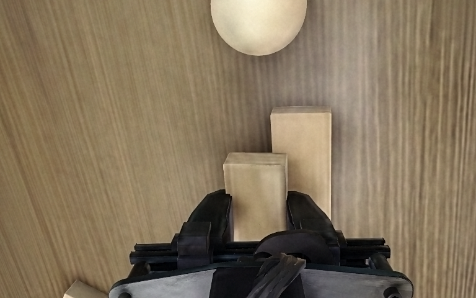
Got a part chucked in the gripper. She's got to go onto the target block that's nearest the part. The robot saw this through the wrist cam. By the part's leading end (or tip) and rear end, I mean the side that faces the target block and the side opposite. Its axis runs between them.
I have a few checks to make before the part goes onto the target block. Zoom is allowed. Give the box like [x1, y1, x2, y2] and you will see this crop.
[100, 8, 390, 298]
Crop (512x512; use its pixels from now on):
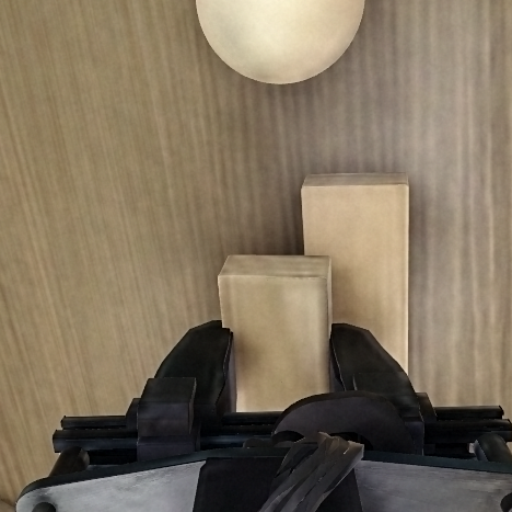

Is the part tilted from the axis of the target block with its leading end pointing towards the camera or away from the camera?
Towards

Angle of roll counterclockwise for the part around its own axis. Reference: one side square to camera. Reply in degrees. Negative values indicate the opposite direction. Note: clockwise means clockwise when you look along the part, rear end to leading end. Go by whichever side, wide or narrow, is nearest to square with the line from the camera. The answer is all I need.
14

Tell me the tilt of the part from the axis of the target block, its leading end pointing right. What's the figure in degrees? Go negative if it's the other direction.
-1

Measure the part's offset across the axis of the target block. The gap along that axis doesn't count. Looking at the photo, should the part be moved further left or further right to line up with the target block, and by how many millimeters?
Further right, 20.9 mm

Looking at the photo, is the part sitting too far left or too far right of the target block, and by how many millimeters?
Too far left, 20.9 mm

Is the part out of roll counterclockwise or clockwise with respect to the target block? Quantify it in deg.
1° clockwise

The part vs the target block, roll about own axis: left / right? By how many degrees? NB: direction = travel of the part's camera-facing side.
1° right

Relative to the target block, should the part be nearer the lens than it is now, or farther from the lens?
Nearer

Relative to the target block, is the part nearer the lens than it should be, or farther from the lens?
Farther
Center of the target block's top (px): (357, 331)
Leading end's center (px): (283, 346)
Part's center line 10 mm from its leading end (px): (279, 365)
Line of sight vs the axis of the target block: 28°
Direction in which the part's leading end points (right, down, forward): [0.18, -0.39, 0.90]
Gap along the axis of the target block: 6.2 mm
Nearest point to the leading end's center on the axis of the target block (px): (357, 342)
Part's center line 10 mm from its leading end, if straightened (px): (279, 364)
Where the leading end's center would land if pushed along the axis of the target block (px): (286, 336)
